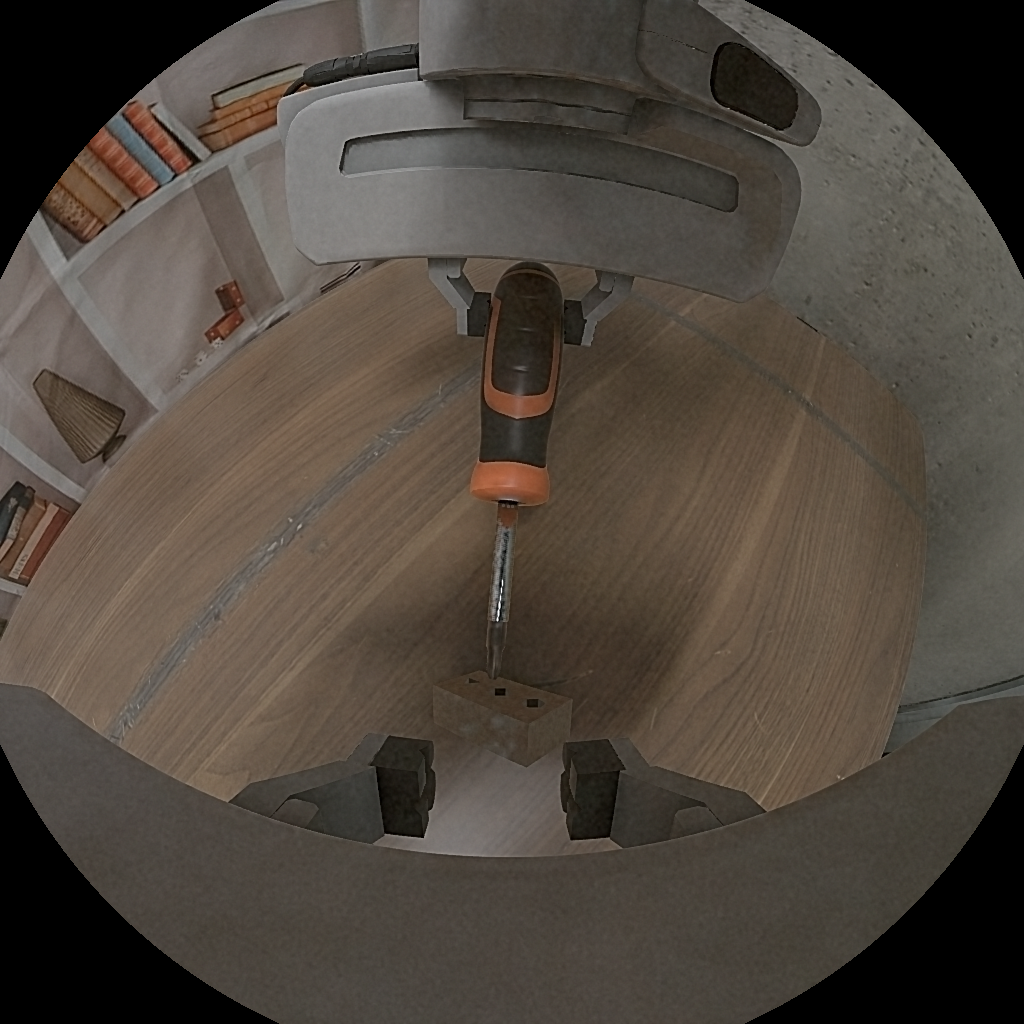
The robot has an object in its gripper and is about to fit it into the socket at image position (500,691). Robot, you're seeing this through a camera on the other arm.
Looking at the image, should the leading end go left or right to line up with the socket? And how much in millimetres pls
3.2 mm right
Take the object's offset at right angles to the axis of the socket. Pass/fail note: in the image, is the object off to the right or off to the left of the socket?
Off to the left
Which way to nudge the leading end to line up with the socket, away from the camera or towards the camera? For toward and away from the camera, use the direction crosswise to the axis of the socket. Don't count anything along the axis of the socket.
away
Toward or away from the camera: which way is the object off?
Toward the camera
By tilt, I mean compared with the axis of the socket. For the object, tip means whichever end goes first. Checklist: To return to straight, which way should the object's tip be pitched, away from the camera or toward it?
The tip should be pitched 5° away from the camera.
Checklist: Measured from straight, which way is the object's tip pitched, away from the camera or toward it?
The tip is pitched 5° toward the camera.
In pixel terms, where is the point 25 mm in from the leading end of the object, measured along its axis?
[497, 618]
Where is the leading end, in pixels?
[492, 679]
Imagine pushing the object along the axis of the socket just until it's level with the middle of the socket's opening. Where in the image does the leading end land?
[492, 697]
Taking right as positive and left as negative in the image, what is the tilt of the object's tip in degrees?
-4°
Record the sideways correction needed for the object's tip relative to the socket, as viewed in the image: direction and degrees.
Right, 4°
